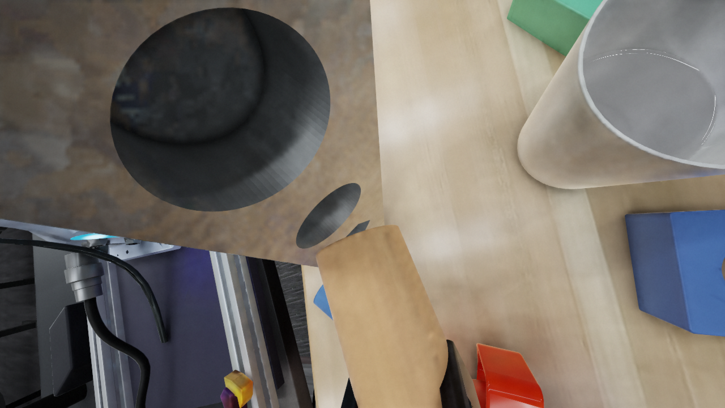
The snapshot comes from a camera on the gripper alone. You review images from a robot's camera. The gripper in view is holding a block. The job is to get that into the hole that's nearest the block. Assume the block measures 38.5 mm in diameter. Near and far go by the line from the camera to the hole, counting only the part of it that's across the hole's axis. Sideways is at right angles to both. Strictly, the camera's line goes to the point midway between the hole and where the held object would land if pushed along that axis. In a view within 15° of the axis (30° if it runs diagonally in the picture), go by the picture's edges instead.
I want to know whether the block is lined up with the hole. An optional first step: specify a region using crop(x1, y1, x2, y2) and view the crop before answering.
crop(270, 88, 590, 408)
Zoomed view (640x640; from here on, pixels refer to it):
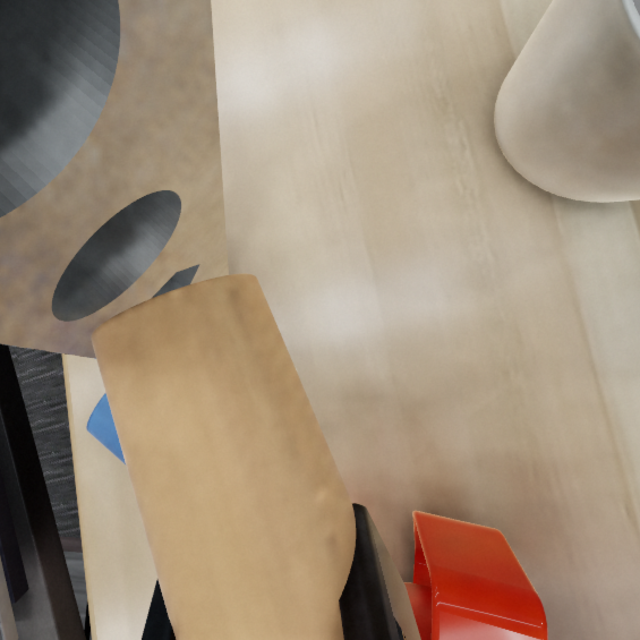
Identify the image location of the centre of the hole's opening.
(122, 258)
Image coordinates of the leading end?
(175, 308)
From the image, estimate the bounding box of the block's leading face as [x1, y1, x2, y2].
[90, 272, 256, 339]
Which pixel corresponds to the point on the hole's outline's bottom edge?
(59, 321)
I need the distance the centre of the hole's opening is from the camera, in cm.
10.3 cm
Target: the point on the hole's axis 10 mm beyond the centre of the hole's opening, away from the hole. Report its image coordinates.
(152, 287)
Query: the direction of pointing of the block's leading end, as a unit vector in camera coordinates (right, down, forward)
[-0.34, -0.89, 0.32]
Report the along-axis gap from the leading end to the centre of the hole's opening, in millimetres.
17
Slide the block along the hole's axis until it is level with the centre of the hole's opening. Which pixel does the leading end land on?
(122, 257)
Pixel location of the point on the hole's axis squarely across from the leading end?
(174, 308)
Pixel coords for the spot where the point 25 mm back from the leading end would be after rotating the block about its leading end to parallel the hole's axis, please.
(263, 392)
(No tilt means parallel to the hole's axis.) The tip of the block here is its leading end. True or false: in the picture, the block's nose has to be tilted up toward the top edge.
False
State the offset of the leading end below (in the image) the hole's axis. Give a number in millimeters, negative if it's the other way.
0
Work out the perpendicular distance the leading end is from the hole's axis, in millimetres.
0
